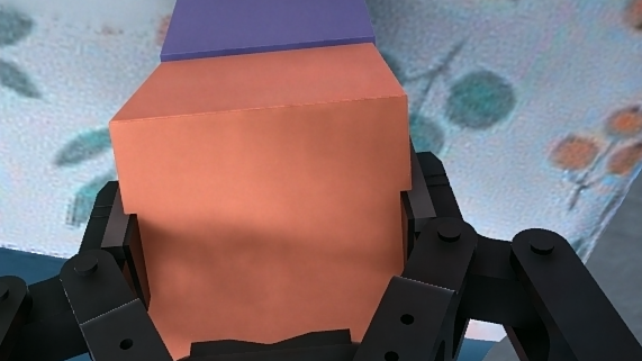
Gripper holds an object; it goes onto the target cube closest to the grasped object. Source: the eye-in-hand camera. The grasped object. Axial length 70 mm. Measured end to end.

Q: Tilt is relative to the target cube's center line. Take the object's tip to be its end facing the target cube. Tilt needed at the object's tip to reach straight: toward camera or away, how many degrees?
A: Toward, 15°
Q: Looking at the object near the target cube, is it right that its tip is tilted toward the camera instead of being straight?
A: No
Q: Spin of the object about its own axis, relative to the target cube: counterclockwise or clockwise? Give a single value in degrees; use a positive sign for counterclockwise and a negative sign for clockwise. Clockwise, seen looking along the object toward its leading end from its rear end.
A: 0
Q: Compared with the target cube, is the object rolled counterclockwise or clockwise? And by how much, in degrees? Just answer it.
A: 0 deg
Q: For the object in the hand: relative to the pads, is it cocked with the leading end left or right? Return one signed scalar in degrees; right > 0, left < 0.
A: 1
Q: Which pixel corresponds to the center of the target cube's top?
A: x=277, y=136
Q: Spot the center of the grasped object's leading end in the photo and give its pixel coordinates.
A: x=277, y=152
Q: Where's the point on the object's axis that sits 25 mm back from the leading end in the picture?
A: x=275, y=179
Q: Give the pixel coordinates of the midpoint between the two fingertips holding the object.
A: x=270, y=175
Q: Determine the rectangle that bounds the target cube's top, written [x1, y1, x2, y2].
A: [158, 35, 379, 222]
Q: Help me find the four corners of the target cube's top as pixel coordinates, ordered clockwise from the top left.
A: x=158, y=54, x=375, y=35, x=379, y=207, x=193, y=222
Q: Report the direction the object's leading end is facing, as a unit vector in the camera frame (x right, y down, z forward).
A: [0.00, -0.30, 0.95]
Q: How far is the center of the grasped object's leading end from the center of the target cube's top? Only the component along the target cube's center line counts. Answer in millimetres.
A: 10 mm
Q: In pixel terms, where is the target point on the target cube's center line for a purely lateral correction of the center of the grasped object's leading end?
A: x=277, y=152
